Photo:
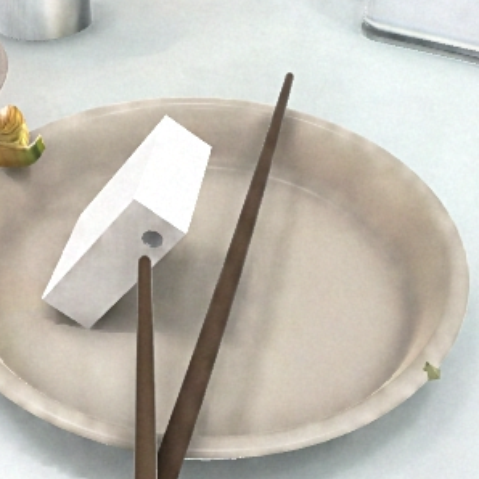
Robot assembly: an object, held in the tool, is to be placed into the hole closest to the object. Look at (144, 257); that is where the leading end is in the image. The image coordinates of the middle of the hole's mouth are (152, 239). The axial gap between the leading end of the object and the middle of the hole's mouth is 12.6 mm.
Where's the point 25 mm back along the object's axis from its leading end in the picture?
(145, 323)
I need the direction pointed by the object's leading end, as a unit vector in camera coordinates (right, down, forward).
[0.02, -0.67, 0.74]
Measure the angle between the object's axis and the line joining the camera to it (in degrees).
48
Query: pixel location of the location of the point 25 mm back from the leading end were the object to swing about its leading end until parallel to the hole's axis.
(124, 315)
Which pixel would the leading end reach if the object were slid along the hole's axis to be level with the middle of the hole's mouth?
(153, 231)
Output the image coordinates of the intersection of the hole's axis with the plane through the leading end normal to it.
(143, 265)
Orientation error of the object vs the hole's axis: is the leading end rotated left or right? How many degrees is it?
14 degrees left
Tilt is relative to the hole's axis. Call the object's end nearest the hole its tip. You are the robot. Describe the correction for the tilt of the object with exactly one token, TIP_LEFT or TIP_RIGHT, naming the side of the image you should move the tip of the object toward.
TIP_RIGHT
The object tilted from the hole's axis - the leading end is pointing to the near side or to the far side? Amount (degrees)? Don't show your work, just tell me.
4 degrees to the near side
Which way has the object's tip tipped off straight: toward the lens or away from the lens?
Toward the lens, by 4°.
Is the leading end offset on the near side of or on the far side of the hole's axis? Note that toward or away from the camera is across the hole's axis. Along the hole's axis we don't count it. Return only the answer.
Near side
